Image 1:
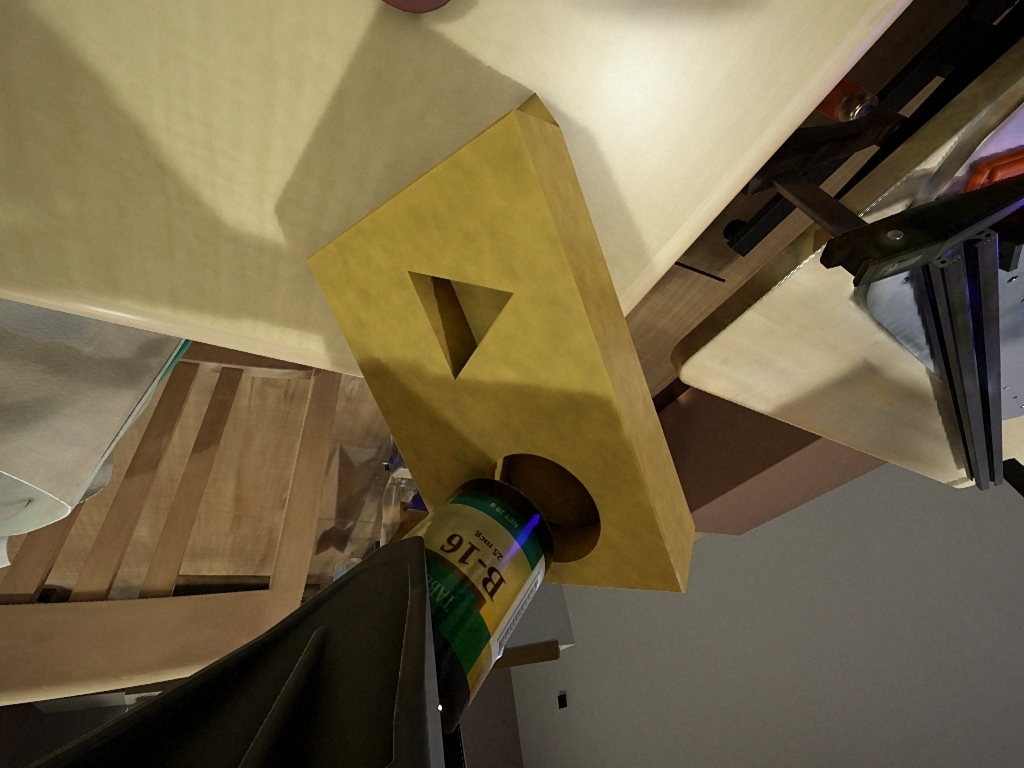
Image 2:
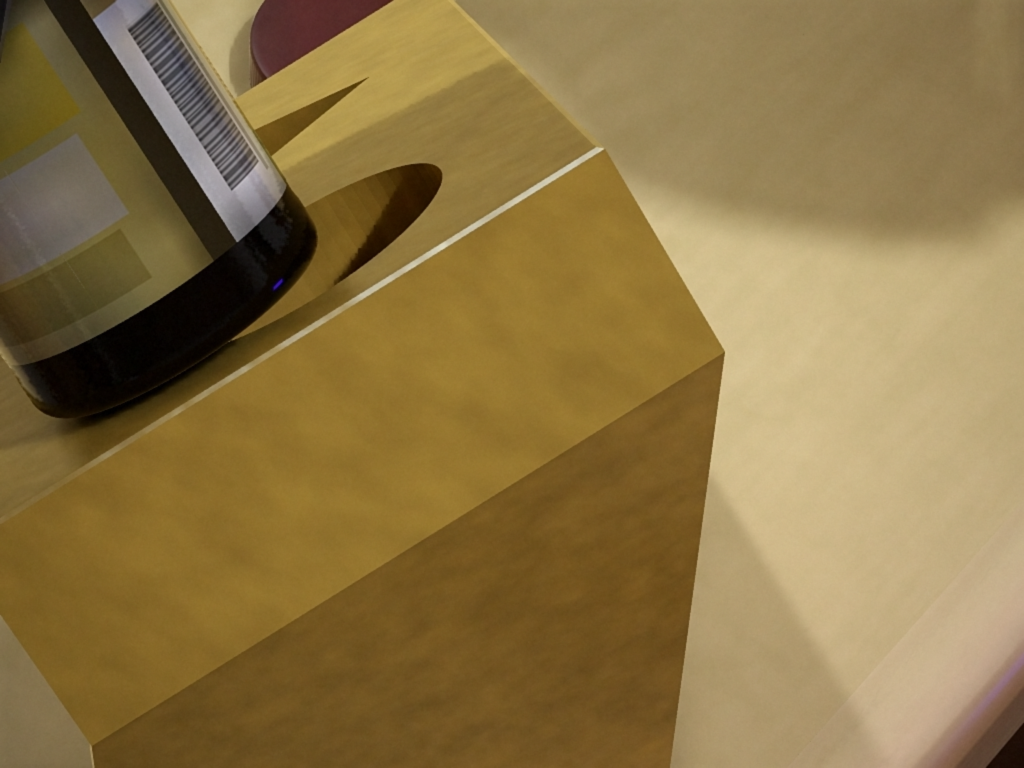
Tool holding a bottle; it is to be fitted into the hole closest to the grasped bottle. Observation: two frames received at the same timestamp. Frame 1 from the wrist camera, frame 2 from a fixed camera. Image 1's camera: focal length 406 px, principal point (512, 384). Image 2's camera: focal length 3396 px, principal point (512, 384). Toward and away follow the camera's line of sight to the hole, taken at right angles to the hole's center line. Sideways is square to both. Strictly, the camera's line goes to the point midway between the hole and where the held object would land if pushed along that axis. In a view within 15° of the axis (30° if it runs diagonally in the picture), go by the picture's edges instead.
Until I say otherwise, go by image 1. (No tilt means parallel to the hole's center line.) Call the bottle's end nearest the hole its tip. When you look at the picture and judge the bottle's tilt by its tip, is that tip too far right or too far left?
The tip is too far right.

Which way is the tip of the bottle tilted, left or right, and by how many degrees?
Right, 2 degrees

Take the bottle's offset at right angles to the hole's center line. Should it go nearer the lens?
Yes

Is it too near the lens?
No

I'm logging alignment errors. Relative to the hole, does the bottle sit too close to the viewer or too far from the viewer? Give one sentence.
It sits too far from the viewer.

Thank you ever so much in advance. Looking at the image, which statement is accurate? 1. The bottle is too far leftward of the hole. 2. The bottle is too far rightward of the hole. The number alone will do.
1

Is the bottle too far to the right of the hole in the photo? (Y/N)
N

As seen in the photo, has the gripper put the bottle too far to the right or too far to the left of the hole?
It has put it too far to the left.
